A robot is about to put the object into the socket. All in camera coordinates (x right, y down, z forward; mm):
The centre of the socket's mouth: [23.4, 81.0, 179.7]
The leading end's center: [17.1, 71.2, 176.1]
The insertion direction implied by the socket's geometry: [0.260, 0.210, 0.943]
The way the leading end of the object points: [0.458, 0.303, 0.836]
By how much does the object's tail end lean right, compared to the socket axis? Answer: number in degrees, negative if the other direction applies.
-12
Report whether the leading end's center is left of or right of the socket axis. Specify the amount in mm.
4.6 mm left
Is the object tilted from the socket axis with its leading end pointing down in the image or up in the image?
Down
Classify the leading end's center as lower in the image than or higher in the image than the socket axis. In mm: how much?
8.7 mm higher
